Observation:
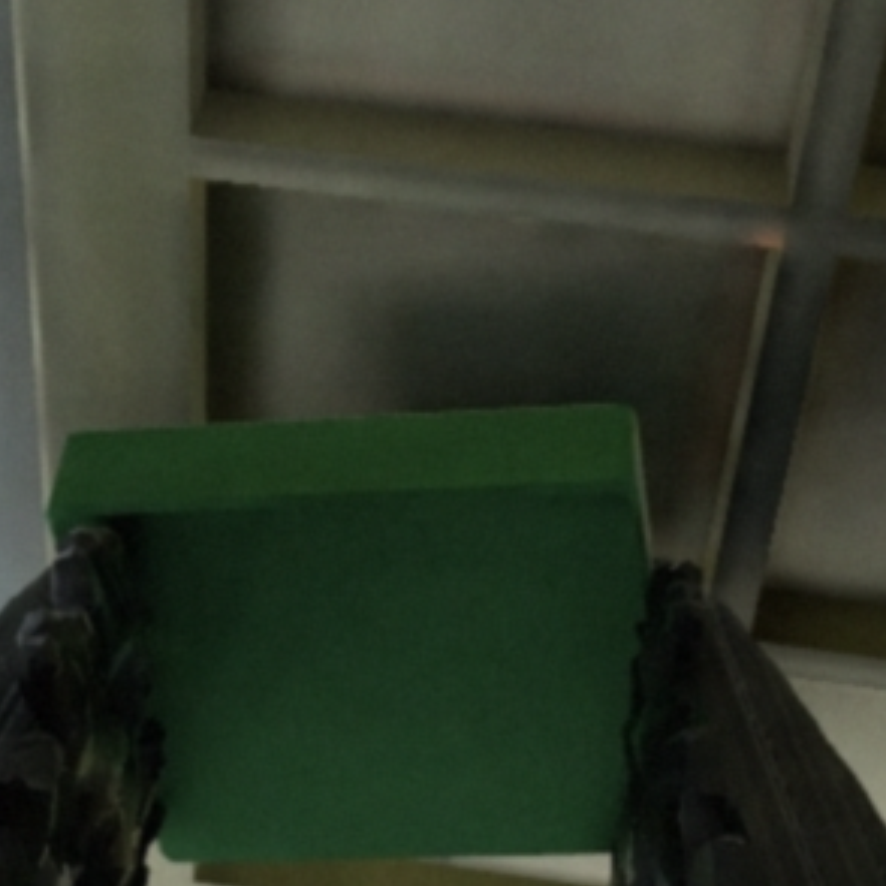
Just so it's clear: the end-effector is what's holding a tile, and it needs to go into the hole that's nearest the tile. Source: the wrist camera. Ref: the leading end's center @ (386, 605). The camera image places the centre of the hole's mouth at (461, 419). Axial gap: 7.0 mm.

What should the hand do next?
Swing the tile's back end 3 deg left, pivoting on its leading end. Twist it 11 deg clockwise, as seen from its back end. Move the tile 2 mm right and 6 mm to the near side. Then push it straight in.
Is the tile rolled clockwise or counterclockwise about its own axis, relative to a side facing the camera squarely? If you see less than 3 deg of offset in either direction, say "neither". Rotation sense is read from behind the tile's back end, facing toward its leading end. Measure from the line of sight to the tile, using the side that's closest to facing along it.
Counterclockwise
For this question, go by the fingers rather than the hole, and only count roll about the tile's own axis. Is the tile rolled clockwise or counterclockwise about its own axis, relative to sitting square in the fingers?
Counterclockwise
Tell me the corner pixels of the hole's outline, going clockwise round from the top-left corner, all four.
(184, 171), (784, 246), (705, 638), (189, 564)
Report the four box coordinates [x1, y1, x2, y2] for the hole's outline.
[184, 171, 784, 638]
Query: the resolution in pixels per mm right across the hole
20.3
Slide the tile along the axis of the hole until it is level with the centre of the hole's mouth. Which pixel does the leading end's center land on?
(406, 488)
